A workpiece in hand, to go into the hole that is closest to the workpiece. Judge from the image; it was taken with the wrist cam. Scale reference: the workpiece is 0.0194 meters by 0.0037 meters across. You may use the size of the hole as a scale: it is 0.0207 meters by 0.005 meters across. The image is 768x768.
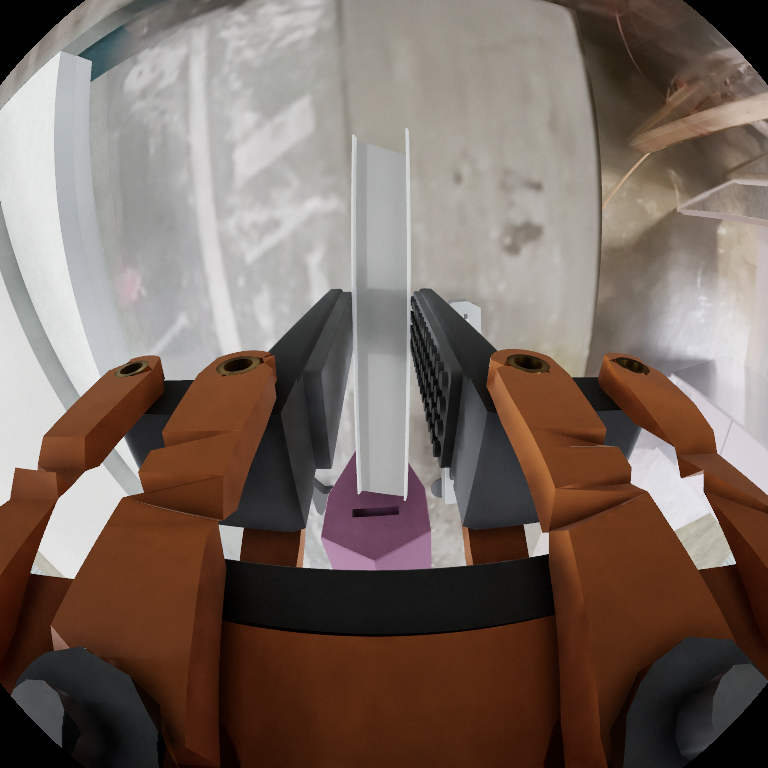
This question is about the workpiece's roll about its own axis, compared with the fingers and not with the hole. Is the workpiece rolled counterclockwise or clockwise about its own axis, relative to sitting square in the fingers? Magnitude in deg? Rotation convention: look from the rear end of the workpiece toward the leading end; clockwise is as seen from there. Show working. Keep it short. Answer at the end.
Across its leading end, its midline runs from (359, 491) to (406, 498)
Square in the fingers, that would run from (358, 495) to (406, 494)
So it's rolled about 15° clockwise
=> Clockwise, 15 deg
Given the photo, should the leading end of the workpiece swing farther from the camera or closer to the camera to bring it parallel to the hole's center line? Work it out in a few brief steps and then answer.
If it were straight, the workpiece would be seen about 45° from end-on
It's seen about 56° from end-on
Its rear end leans 56 - 45 = 11° farther from the camera, so its leading end points closer to the camera
=> Farther
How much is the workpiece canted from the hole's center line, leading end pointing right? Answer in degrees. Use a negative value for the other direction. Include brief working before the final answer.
Leading end at (382, 494)
50 mm back along its center line: (381, 371)
If it were straight, that would be at (365, 382)
The difference has a component of 18.4 px right
At about 3.02 px/mm, that's 18.4 / 3.02 = 6.1 mm
Its rear end leans asin(6.1 / 50) = 7° that way, so its leading end points left
=> -7
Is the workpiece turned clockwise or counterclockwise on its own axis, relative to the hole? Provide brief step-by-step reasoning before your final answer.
Across its leading end, its midline runs from (359, 491) to (406, 498)
Matched to the hole, that would run from (358, 494) to (406, 494)
So it's rolled about 14° clockwise
=> Clockwise
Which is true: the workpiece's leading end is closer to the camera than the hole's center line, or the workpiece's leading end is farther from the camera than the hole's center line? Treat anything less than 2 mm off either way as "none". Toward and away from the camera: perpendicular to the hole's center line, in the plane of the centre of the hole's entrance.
Closer
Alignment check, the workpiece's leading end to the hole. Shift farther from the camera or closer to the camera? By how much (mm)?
Farther, 5.8 mm
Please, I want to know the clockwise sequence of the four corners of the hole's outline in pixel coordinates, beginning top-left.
(352, 509), (398, 506), (399, 514), (351, 517)
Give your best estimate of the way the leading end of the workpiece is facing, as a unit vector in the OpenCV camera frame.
[0.00, 0.96, 0.26]
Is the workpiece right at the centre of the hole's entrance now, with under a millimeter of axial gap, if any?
No
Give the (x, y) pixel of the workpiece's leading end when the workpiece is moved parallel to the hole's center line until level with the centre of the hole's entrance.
(386, 520)
